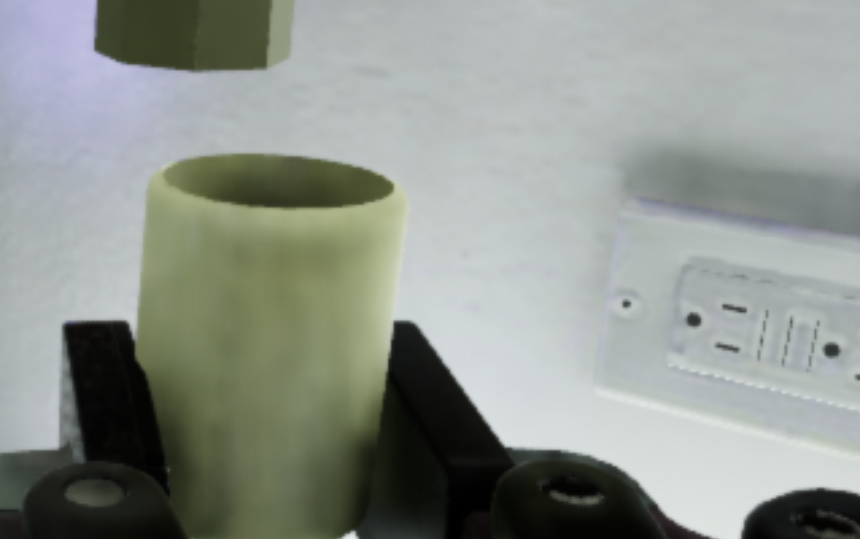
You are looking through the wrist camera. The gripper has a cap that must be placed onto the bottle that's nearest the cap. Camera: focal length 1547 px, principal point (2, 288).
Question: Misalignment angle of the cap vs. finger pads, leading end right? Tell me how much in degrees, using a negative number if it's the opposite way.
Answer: 1

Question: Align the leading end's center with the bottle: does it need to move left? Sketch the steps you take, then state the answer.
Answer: Leading end at (277, 178), bottle at (190, 54)
Gap along the axis ≈ 8.2 mm
Pushed straight on, it lands at (283, 94)
Its miss has a component of 95.4 px right
Scale that way ≈ 9.99 px/mm
Offset = 95.4 / 9.99 = 9.5 mm
Answer: yes

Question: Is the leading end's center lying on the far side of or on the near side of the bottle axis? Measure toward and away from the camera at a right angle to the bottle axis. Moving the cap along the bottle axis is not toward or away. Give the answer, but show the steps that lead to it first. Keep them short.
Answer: Leading end at (277, 178), bottle at (190, 54)
Gap along the axis ≈ 8.2 mm
Pushed straight on, it lands at (283, 94)
Its miss has a component of 35.3 px to the near side
Scale that way ≈ 1.78 px/mm
Offset = 35.3 / 1.78 = 19.8 mm
Answer: near side

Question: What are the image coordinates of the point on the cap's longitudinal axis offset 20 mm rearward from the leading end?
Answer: (262, 372)

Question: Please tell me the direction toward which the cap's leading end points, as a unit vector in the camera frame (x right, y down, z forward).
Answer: [0.02, -0.95, -0.31]

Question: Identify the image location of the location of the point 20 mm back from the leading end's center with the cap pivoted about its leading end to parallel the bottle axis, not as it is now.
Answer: (261, 372)

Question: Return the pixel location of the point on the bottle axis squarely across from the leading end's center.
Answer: (186, 129)
